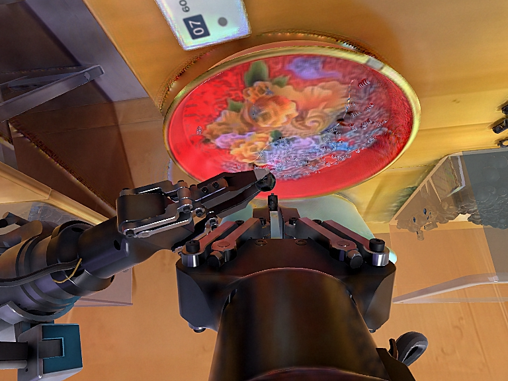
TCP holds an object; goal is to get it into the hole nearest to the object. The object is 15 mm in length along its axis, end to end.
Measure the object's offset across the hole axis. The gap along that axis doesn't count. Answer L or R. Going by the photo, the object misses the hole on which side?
R
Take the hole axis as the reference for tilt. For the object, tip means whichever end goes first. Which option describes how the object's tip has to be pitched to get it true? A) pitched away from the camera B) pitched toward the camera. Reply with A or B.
A
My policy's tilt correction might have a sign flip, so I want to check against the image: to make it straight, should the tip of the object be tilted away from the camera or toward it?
The tip should be tilted away from the camera.
